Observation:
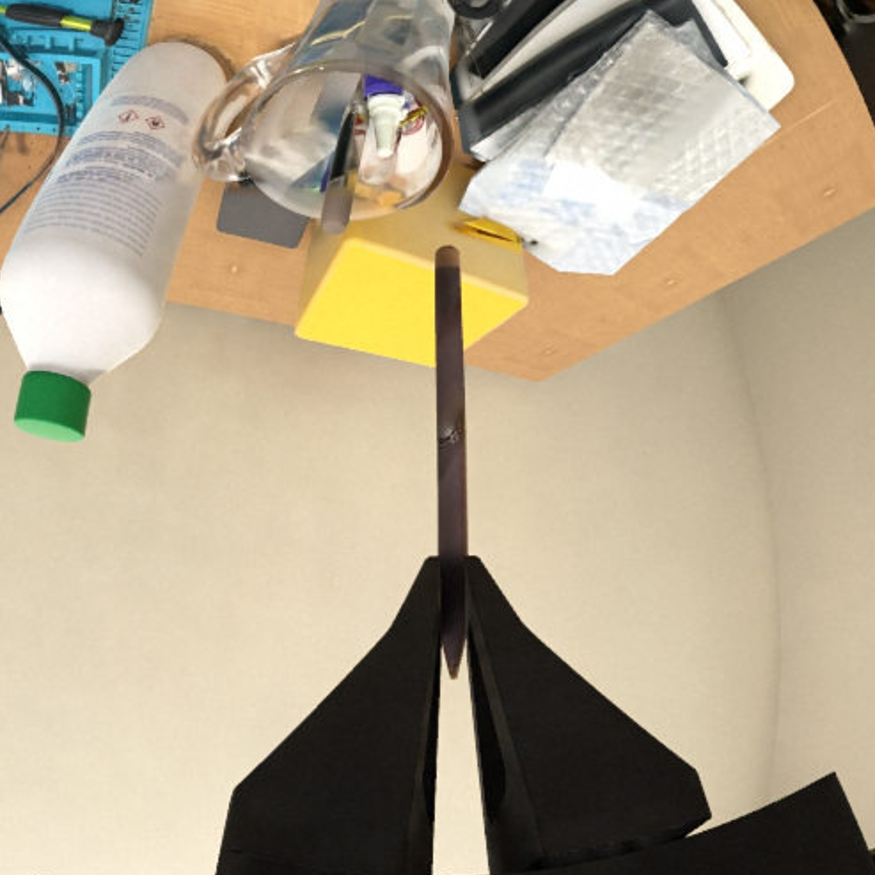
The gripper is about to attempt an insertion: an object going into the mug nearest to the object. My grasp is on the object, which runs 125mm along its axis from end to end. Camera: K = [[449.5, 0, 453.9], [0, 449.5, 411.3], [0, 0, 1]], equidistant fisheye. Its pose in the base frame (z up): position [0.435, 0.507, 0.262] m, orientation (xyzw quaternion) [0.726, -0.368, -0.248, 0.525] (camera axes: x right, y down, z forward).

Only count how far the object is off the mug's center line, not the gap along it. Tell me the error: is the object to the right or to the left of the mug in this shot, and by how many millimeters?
To the right, 36 millimeters
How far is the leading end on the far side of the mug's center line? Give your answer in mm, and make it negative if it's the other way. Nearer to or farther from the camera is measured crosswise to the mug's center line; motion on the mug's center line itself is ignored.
+14
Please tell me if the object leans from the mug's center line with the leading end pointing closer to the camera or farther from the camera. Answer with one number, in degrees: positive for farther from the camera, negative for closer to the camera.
-1
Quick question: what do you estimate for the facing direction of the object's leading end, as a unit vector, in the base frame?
[0.02, 0.00, -1.00]
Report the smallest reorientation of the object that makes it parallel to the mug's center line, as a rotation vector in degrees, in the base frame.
[0, 1, 0]
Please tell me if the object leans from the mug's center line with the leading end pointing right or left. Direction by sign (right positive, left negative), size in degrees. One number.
0
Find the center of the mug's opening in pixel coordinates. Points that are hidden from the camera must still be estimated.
[344, 154]
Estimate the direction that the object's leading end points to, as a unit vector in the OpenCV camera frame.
[-0.02, -0.95, 0.31]
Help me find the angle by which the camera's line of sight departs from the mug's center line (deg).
39
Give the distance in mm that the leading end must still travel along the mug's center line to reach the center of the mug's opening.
29 mm
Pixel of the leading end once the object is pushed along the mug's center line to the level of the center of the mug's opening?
[445, 189]
